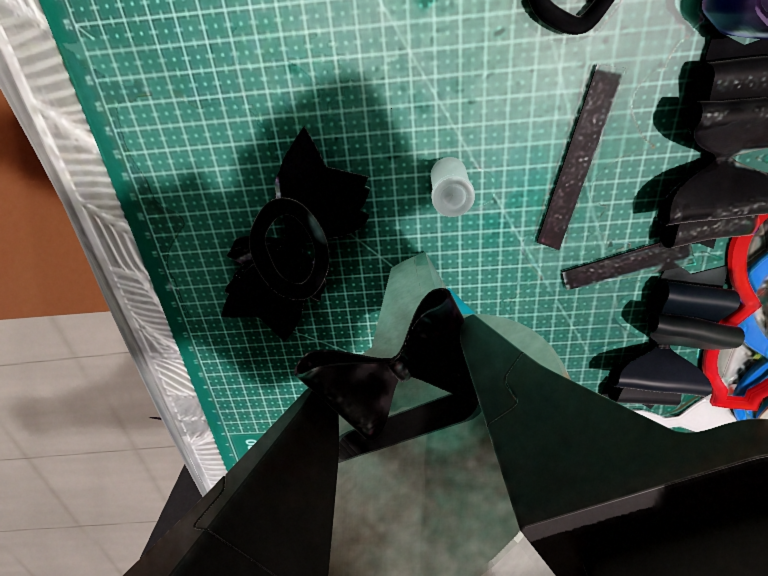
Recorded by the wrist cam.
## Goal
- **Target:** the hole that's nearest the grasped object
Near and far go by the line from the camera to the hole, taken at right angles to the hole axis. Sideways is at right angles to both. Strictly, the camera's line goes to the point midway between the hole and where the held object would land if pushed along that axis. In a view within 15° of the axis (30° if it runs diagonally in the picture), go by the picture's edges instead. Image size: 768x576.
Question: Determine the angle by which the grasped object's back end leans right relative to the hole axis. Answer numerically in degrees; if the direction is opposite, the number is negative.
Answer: -1
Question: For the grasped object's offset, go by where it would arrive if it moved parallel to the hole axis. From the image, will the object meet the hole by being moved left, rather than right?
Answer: Yes
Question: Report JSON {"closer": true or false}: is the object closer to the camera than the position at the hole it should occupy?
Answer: {"closer": true}
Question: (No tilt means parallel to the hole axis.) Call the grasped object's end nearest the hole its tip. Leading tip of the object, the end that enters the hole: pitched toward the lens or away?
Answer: Away
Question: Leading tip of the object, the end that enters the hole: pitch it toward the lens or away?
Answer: Toward the lens
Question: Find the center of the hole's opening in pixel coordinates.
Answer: (403, 426)
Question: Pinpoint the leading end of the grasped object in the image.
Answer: (427, 410)
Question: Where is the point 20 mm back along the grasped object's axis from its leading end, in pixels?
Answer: (393, 366)
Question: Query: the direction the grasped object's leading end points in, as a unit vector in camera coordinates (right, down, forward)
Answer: [0.50, 0.72, 0.47]
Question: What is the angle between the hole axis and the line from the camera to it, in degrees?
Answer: 49
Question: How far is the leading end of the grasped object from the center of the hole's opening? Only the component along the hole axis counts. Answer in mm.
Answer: 3.1 mm
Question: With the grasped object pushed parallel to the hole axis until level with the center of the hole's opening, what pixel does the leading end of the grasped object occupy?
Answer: (431, 416)
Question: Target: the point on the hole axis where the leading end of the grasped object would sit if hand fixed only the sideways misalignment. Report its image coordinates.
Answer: (398, 420)
